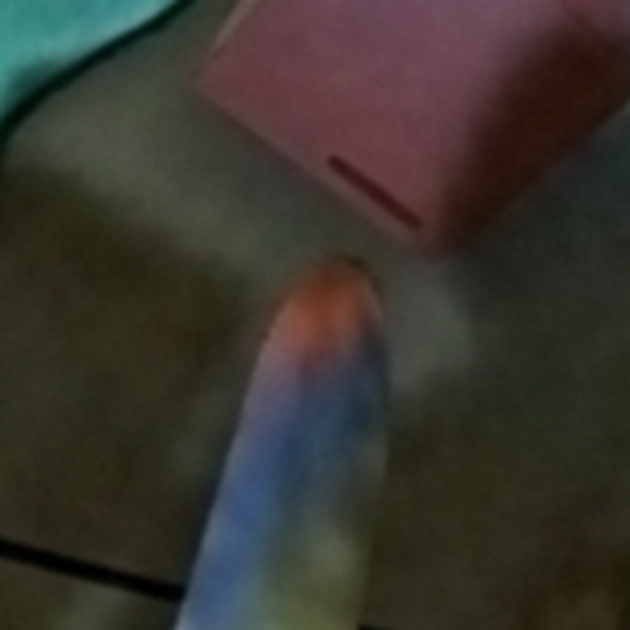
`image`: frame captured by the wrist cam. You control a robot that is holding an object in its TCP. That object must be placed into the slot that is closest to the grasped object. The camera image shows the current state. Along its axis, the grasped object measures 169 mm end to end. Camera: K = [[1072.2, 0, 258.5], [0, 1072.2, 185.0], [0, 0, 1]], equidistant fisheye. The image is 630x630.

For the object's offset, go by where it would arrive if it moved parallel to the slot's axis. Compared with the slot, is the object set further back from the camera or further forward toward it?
Further back
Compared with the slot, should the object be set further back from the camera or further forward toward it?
Further forward
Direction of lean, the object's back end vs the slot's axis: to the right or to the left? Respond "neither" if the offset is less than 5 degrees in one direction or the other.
neither
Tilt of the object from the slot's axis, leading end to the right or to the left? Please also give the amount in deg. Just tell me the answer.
1 degree left
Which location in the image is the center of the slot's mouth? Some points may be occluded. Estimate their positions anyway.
x=375, y=193
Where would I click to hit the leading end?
x=354, y=270
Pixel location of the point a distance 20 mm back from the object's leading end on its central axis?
x=327, y=386
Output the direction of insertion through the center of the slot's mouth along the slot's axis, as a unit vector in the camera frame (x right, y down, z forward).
[0.23, -0.57, 0.79]
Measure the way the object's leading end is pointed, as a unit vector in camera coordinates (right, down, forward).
[0.21, -0.57, 0.79]
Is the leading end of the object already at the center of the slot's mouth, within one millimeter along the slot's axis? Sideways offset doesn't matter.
no
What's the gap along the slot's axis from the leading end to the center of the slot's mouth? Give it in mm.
13 mm
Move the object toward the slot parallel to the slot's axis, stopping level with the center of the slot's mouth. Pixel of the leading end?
x=369, y=209
